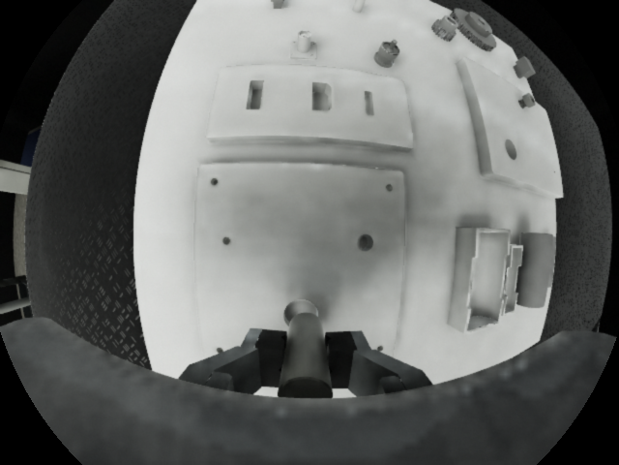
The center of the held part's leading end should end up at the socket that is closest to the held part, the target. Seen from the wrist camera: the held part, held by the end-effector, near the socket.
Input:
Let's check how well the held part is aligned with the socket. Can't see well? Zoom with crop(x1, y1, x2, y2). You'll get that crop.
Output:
crop(210, 260, 370, 420)
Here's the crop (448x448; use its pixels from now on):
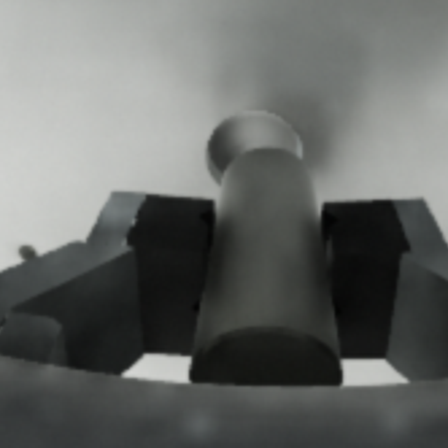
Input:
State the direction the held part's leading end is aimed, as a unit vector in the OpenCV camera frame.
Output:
[-0.01, -0.04, 1.00]
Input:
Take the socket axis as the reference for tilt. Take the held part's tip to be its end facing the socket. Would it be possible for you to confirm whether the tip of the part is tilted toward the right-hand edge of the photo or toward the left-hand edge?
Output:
It is tilted toward the right-hand edge.
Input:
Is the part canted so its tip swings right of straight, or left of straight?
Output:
Right
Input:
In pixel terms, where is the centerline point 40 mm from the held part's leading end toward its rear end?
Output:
x=266, y=333
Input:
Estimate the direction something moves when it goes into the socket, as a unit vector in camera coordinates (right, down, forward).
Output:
[-0.09, -0.01, 1.00]
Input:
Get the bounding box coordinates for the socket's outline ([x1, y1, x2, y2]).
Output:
[206, 111, 302, 198]
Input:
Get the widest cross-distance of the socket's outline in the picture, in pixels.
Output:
96 px
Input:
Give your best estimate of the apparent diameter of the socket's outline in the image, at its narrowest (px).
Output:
86 px
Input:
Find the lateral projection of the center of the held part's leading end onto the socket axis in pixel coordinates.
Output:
x=256, y=169
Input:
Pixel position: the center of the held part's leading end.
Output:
x=268, y=187
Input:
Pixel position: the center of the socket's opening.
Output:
x=254, y=156
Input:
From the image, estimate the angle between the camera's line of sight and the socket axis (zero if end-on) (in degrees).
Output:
22°
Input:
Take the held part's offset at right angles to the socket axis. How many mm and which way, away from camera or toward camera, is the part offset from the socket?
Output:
3.8 mm away from the camera.
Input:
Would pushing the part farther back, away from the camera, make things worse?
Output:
Yes
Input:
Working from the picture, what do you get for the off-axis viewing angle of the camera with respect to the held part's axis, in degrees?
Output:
27°
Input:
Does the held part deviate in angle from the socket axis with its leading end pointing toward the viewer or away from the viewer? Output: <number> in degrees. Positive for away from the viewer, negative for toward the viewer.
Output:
-1
